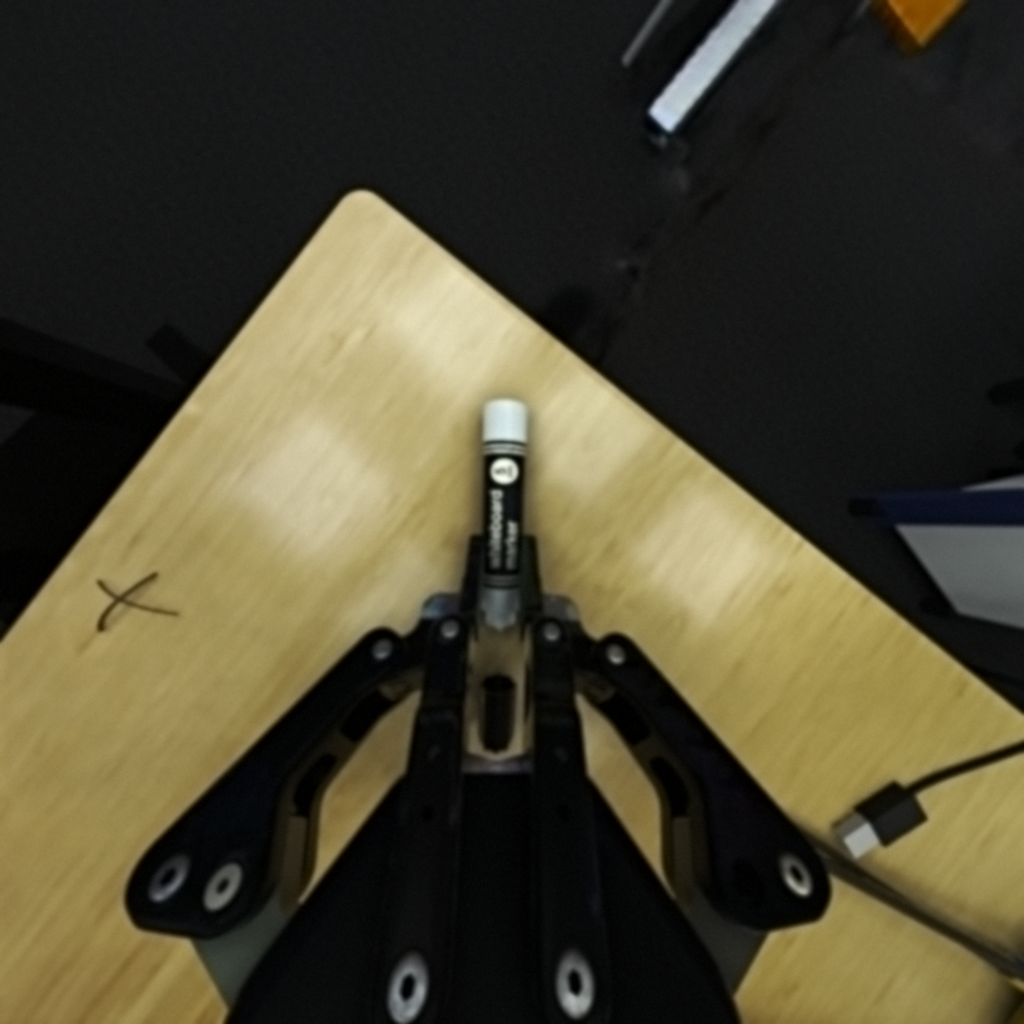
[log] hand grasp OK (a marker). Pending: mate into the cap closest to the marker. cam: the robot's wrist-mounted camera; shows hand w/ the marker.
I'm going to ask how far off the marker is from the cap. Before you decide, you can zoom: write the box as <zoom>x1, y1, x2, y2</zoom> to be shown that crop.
<zoom>410, 510, 620, 720</zoom>
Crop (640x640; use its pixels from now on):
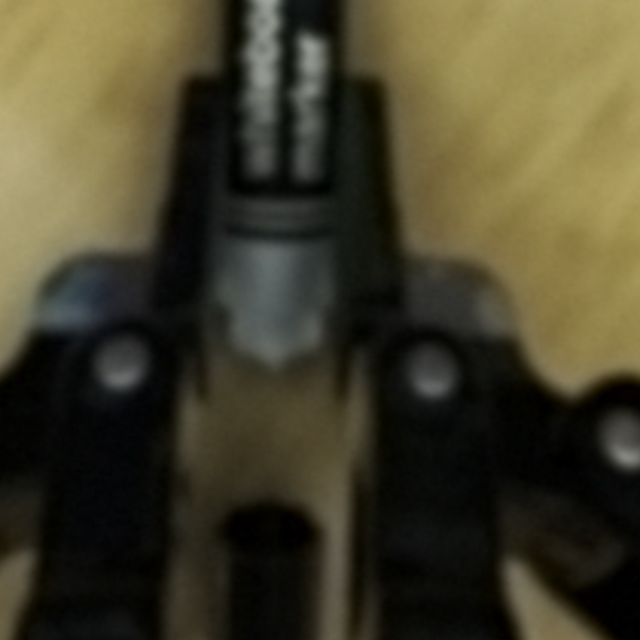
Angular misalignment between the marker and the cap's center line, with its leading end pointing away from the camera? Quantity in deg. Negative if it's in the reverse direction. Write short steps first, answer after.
If it were straight, the marker would be seen about 67° from end-on
It's seen about 66° from end-on
Its rear end leans 67 - 66 = 1° closer to the camera, so its leading end points farther from the camera
Answer: 1
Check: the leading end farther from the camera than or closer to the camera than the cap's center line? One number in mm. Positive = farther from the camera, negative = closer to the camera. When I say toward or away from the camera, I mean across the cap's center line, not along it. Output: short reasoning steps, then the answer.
Leading end at (274, 367), cap at (268, 529)
Gap along the axis ≈ 23.2 mm
Pushed straight in, it lands at (267, 522)
Its miss has a component of 6.2 px farther from the camera
Scale that way ≈ 4.07 px/mm
Offset = 6.2 / 4.07 = 1.5 mm
Answer: 1.5
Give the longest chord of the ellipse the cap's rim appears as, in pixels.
92
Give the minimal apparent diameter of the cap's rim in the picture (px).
55
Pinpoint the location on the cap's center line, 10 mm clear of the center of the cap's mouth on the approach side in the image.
(270, 461)
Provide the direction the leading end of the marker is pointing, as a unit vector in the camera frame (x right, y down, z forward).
[-0.03, 1.00, 0.03]
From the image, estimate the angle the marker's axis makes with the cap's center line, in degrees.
1
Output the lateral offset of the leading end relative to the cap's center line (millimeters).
1.5
